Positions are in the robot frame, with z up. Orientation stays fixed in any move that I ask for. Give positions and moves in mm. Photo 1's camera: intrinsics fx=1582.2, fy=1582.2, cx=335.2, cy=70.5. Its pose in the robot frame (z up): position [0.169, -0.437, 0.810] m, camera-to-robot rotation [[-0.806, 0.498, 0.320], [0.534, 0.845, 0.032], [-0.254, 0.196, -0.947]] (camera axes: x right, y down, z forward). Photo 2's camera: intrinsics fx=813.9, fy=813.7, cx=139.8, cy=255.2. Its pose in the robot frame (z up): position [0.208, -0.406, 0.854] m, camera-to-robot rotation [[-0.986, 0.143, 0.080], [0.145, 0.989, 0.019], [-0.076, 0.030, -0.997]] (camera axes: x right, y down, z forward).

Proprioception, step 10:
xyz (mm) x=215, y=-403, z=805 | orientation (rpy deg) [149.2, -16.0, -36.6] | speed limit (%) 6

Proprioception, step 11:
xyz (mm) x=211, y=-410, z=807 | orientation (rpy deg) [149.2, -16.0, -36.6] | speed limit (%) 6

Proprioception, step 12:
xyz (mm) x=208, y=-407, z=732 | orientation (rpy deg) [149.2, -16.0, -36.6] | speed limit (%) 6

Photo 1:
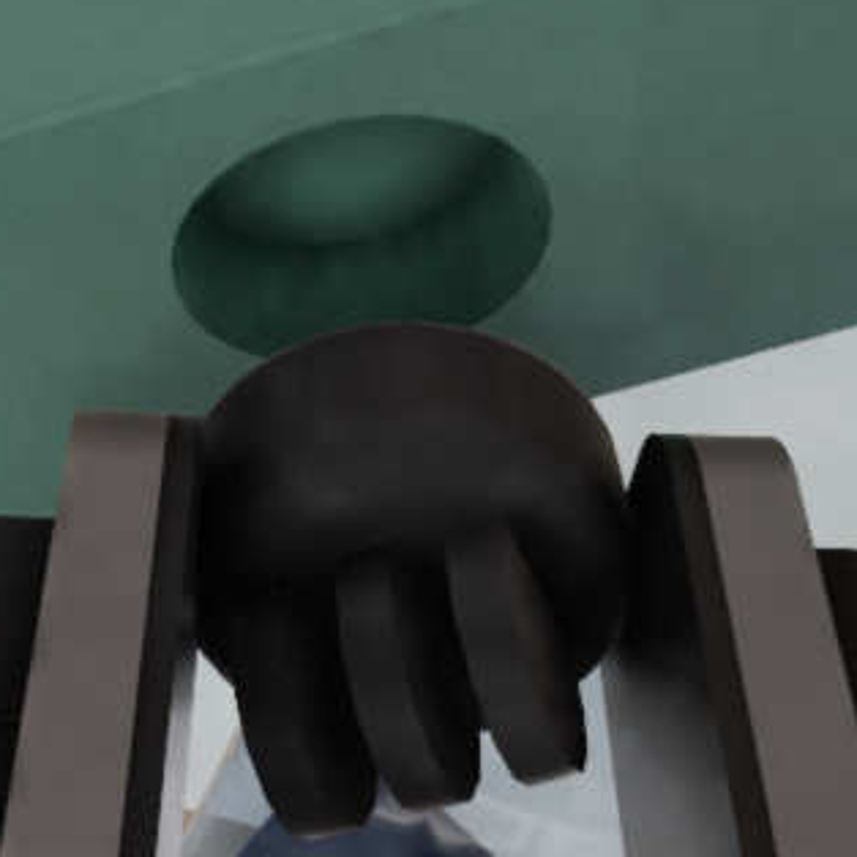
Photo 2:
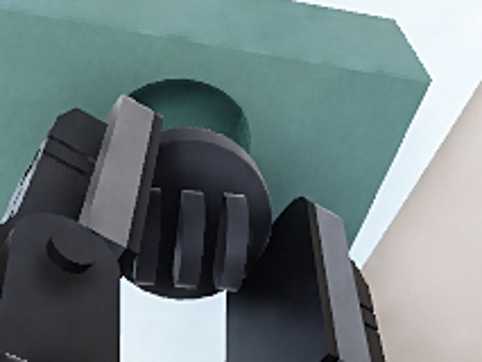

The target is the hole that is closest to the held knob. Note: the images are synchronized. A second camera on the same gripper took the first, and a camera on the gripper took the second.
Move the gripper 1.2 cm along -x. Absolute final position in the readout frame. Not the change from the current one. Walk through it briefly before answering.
Now at x=208, y=-407, z=732
Move by x=-12, y=0, z=0
x: 208 - 12 = 196
y: -407 + 0 = -407
z: 732 + 0 = 732
So: x=196, y=-407, z=732
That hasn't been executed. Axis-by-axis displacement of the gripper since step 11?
x=-3, y=3, z=-75
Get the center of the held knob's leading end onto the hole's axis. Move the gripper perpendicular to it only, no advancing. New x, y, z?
x=208, y=-406, z=731
